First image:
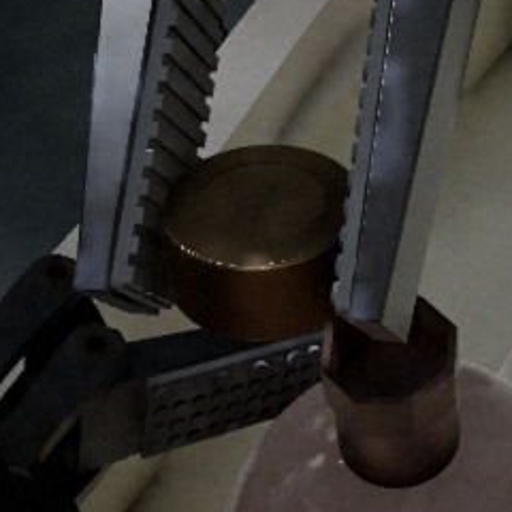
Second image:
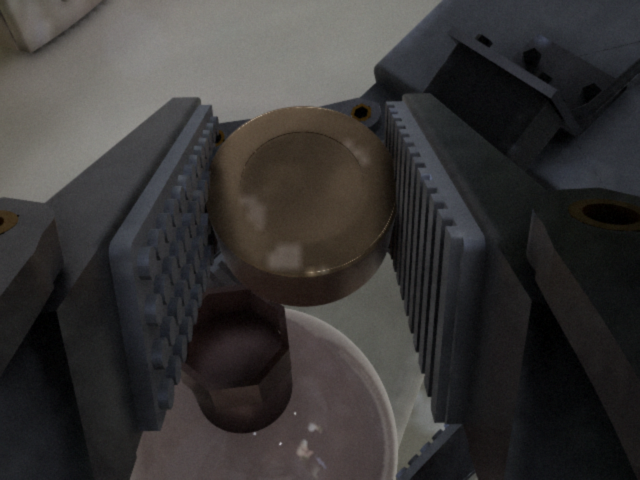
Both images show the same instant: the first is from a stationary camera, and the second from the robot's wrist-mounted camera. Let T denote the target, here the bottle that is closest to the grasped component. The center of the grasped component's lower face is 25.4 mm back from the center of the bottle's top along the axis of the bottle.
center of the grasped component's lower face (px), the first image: (269, 276)
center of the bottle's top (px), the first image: (388, 347)
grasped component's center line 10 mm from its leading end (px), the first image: (263, 224)
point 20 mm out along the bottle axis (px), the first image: (380, 271)
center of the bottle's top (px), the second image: (230, 334)
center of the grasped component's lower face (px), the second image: (304, 226)
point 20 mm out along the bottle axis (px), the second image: (216, 281)
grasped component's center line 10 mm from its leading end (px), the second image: (302, 198)
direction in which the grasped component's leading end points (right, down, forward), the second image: [0.00, 0.41, 0.91]
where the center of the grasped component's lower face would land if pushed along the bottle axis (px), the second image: (308, 299)
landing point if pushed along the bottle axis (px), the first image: (289, 373)

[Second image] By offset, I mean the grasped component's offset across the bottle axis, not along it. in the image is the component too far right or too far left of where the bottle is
too far right

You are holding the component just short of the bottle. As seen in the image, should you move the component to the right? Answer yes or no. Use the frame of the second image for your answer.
No

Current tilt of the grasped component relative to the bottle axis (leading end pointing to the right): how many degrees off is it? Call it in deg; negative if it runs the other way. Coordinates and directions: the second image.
+2

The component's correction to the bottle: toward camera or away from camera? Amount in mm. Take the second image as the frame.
Toward camera, 4.8 mm.

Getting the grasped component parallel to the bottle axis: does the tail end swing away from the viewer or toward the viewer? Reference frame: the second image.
away

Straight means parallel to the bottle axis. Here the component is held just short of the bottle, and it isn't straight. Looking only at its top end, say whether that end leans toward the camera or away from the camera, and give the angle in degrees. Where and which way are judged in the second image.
Toward the camera, 10°

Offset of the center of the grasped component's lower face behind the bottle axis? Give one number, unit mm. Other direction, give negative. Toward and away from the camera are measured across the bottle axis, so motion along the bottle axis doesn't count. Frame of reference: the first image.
-1.8
